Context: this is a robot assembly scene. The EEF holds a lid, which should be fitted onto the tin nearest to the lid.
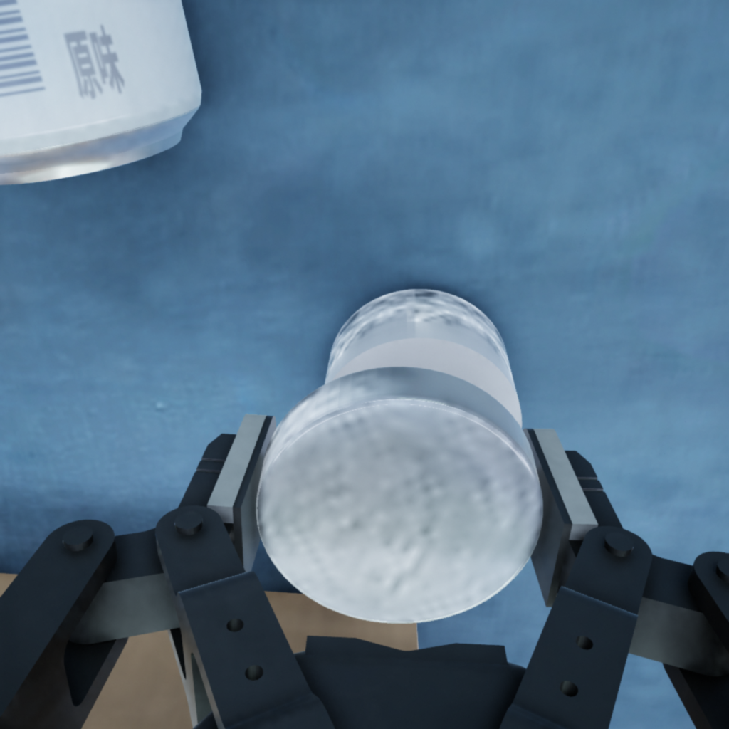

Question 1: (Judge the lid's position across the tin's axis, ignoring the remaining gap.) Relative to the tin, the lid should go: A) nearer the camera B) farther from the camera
B

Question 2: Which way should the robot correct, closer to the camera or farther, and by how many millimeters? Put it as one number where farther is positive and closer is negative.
+13.0 mm

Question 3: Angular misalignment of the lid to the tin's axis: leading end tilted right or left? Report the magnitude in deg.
Left, 1 degree

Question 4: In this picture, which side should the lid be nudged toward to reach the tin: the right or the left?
It should be nudged toward the right.

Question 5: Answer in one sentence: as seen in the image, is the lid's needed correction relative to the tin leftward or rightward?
Its needed correction is rightward.

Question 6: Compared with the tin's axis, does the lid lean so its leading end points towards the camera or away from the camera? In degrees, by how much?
Away, 1 degree

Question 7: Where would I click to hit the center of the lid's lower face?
(397, 486)

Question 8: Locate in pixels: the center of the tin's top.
(419, 428)

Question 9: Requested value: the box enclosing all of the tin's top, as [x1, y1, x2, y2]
[318, 337, 522, 508]

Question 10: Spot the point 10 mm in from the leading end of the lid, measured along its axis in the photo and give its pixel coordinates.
(398, 515)

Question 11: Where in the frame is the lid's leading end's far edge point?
(399, 588)

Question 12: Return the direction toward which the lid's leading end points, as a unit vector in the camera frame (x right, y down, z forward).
[0.03, -0.46, 0.89]

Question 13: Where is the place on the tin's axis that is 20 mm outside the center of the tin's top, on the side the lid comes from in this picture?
(420, 471)

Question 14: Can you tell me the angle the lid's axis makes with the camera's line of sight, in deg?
37 degrees

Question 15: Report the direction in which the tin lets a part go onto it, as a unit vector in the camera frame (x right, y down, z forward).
[0.05, -0.48, 0.88]

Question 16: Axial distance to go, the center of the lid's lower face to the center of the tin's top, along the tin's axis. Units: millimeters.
43.0 mm

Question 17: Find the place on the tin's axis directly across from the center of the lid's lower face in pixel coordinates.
(421, 531)
